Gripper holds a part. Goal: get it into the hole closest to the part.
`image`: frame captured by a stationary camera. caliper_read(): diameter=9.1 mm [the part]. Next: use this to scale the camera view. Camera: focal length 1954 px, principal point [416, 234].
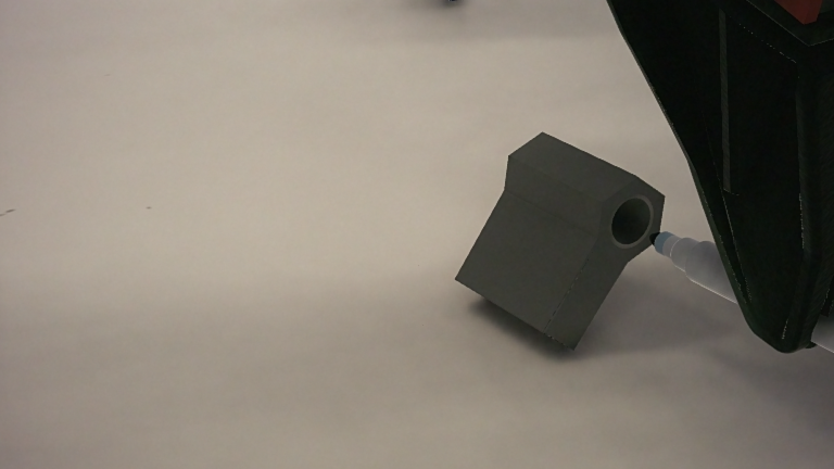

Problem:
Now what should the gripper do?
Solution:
Shift the part 1.0 mm up in the image and 2.3 mm closer to the camera. Then slide it straight in.
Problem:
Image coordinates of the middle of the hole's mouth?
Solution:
[631, 221]
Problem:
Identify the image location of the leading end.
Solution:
[651, 236]
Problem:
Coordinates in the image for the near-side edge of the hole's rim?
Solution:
[615, 213]
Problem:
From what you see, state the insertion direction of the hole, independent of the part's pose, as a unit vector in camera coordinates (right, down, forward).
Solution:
[-0.54, -0.32, 0.78]
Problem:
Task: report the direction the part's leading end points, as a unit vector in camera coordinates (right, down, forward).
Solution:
[-0.55, -0.32, 0.78]
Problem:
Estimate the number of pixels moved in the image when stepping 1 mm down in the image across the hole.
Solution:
4.6
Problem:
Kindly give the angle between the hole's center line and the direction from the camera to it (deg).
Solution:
44°
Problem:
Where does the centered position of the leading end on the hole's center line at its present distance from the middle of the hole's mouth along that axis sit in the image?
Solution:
[646, 229]
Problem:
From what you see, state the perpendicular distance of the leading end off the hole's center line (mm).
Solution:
2.5 mm
